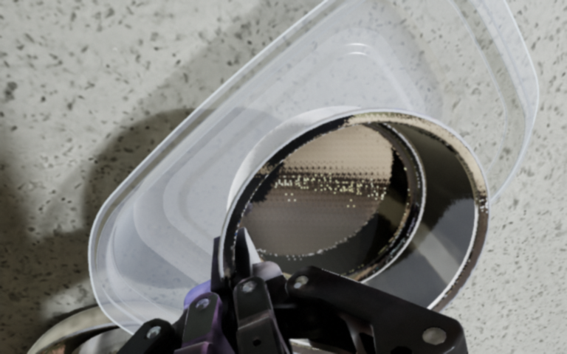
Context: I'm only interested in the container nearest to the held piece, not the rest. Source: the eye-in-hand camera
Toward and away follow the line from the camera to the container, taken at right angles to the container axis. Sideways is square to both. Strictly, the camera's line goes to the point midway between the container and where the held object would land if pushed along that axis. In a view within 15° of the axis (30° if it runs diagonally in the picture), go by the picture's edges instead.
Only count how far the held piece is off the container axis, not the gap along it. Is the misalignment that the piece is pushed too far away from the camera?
No
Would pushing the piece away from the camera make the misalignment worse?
No
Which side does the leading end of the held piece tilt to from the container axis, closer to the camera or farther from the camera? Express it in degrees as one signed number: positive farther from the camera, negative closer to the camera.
6
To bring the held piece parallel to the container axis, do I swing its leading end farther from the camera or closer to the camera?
closer
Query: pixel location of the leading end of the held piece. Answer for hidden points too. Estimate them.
[327, 203]
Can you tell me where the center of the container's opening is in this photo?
[329, 205]
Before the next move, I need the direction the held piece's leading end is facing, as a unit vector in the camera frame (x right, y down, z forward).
[-0.23, -0.36, 0.91]
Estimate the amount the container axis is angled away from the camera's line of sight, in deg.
38 degrees
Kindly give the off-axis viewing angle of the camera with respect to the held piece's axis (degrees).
31 degrees
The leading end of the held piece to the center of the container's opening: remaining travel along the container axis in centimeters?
0.8 cm
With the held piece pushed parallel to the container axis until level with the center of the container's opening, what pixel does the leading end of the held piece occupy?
[321, 194]
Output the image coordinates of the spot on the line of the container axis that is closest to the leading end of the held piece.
[335, 214]
